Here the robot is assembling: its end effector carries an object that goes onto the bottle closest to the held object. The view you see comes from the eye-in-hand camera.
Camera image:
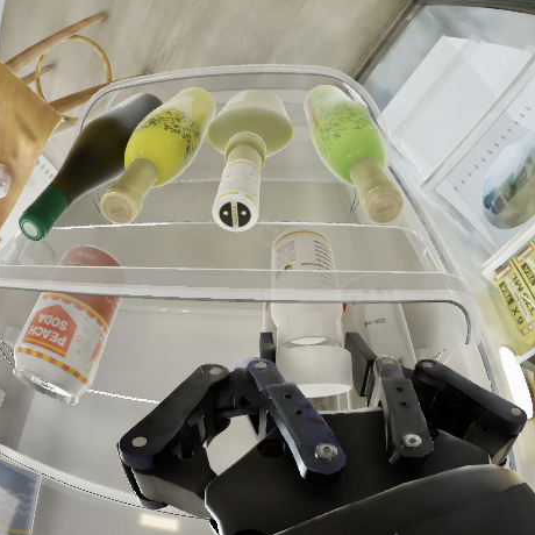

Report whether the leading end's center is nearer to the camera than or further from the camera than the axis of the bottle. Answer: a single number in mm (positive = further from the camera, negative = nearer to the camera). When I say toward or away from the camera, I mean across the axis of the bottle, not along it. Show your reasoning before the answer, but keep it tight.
Leading end at [310, 358], bottle at [309, 352]
Gap along the axis ≈ 5.5 mm
Pushed straight on, it lands at [309, 349]
Its miss has a component of 3.6 px nearer to the camera
Scale that way ≈ 0.8 px/mm
Offset = 3.6 / 0.8 = 4.5 mm
Final answer: -4.5

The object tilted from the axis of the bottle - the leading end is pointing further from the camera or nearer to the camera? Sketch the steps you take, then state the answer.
If it were straight, the object would be seen about 64° from end-on
It's seen about 74° from end-on
Its back end leans 74 - 64 = 10° further from the camera, so its leading end points nearer to the camera
Final answer: Nearer

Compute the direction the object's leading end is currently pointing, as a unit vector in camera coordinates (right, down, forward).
[0.03, -0.83, 0.55]

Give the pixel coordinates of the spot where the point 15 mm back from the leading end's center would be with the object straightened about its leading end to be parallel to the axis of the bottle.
[311, 383]
